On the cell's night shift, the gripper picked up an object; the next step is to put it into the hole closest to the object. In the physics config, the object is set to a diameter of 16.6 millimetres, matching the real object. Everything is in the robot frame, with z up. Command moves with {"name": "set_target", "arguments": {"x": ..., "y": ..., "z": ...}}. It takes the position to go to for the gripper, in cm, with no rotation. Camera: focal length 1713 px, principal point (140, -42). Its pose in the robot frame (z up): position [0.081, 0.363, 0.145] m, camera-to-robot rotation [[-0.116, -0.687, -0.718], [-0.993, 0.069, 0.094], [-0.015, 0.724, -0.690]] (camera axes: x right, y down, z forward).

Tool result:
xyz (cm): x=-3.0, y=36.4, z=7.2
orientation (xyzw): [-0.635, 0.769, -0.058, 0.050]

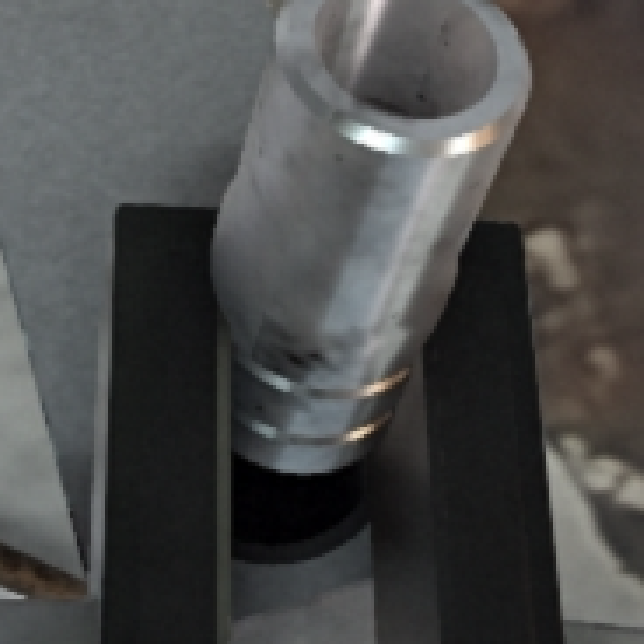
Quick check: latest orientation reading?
[-0.635, 0.769, -0.058, 0.050]
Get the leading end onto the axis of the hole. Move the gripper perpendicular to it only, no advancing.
{"name": "set_target", "arguments": {"x": -3.0, "y": 36.6, "z": 7.1}}
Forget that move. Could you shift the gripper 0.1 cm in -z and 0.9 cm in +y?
{"name": "set_target", "arguments": {"x": -3.0, "y": 37.3, "z": 7.1}}
